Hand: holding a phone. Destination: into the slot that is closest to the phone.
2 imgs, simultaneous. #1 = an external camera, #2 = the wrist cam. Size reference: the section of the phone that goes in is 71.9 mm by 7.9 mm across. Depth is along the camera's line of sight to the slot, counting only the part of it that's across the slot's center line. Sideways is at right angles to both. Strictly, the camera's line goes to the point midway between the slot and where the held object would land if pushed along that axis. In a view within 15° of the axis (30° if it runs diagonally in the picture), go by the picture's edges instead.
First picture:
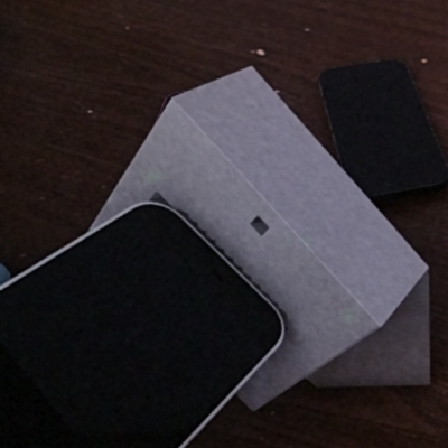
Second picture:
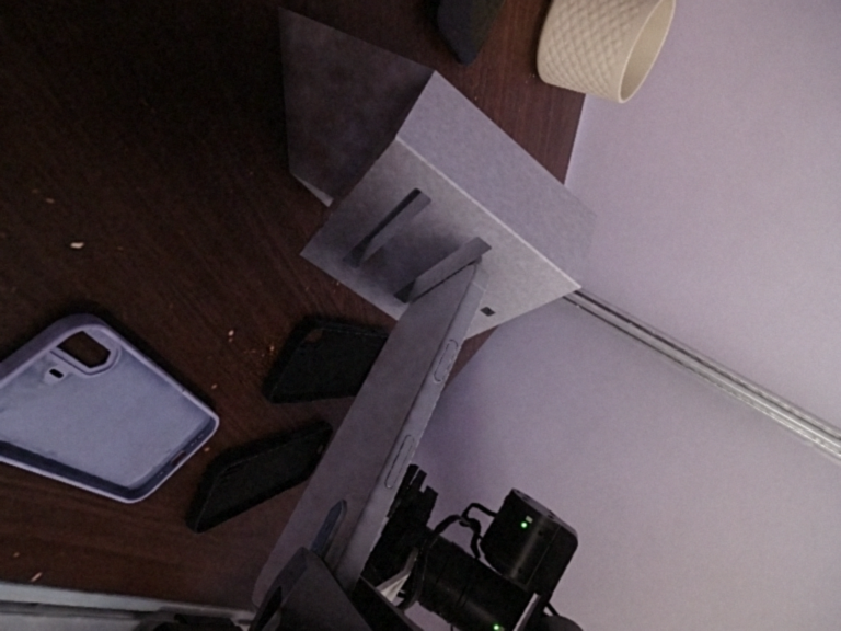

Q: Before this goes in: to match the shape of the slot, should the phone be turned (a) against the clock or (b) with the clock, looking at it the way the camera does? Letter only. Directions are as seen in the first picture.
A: b

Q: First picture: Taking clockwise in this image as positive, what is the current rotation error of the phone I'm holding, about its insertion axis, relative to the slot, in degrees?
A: -2°

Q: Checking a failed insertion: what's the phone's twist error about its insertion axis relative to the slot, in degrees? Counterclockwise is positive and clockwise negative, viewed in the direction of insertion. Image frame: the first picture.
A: 2°

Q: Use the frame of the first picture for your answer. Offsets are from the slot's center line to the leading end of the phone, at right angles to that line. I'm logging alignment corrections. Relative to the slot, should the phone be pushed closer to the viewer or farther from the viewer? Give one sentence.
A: It should be pushed farther from the viewer.

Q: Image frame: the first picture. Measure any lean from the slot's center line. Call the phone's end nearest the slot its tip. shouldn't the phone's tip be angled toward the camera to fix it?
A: no

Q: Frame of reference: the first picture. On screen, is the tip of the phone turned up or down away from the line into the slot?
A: up
